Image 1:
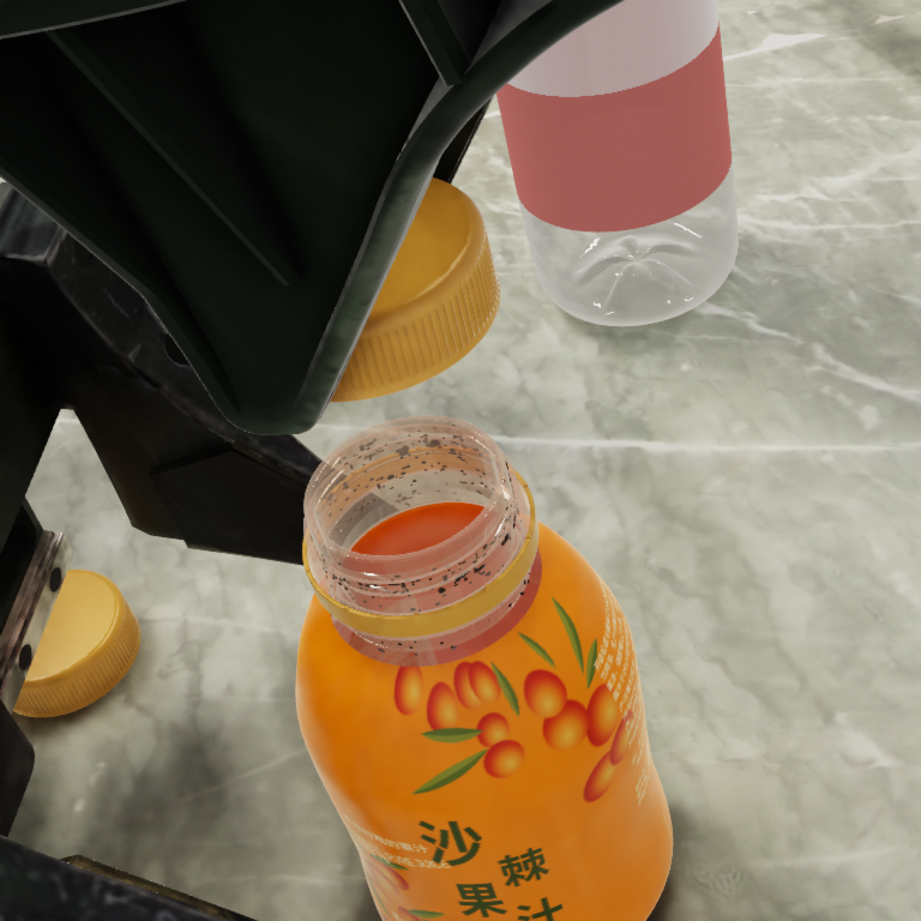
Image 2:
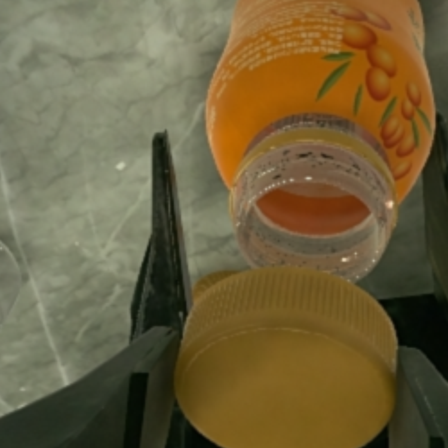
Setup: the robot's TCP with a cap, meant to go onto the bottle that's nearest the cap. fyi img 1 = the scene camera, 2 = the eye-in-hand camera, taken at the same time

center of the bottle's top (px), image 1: (403, 484)
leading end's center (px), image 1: (368, 314)
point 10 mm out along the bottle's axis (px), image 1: (389, 440)
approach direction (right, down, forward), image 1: [0.20, 0.72, 0.67]
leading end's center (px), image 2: (290, 345)
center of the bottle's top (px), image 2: (311, 238)
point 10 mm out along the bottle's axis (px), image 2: (308, 267)
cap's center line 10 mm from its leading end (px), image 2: (285, 387)
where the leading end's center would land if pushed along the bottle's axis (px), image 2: (302, 230)
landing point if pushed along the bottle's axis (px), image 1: (418, 476)
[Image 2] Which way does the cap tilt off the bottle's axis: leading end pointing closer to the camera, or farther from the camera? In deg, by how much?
0.5 degrees farther
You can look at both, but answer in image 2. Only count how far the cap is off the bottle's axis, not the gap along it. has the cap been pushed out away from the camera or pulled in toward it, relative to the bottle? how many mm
pulled in toward the camera, 2 mm
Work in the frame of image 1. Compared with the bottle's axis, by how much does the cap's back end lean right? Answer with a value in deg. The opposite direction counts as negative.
0.9
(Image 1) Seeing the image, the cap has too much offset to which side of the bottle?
The right
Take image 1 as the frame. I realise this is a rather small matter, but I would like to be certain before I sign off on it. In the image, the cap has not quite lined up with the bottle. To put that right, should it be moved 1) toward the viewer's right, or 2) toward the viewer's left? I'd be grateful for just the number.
2
